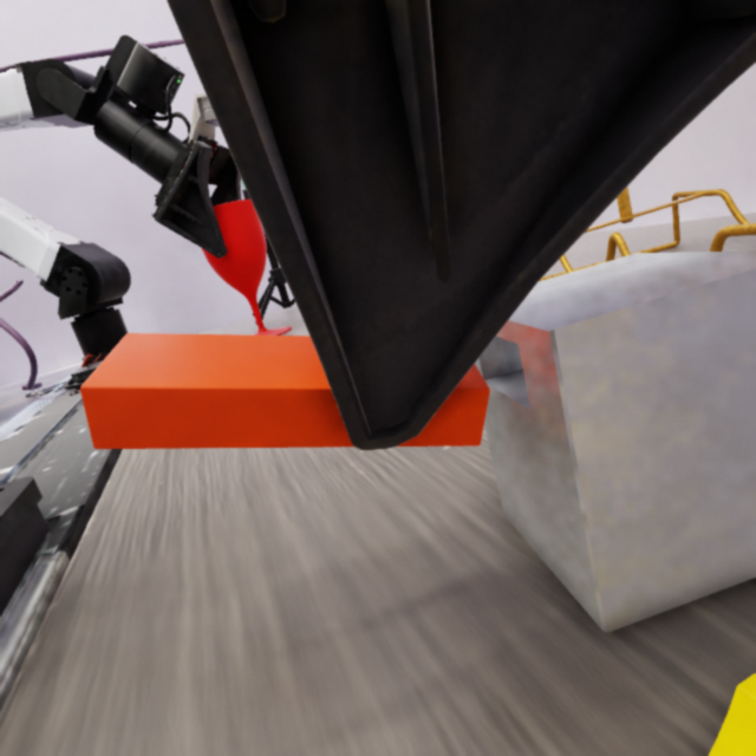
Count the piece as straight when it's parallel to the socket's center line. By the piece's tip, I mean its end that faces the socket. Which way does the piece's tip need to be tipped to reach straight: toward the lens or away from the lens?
Toward the lens, by 2°.
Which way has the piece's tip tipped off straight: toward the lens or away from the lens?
Away from the lens, by 2°.
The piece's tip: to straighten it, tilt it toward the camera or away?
Toward, by 2°.
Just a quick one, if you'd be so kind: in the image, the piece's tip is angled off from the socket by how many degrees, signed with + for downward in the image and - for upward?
+17°
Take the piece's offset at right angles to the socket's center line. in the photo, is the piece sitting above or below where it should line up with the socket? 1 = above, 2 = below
2
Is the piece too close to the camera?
Yes.
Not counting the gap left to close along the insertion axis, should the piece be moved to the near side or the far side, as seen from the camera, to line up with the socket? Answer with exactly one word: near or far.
far
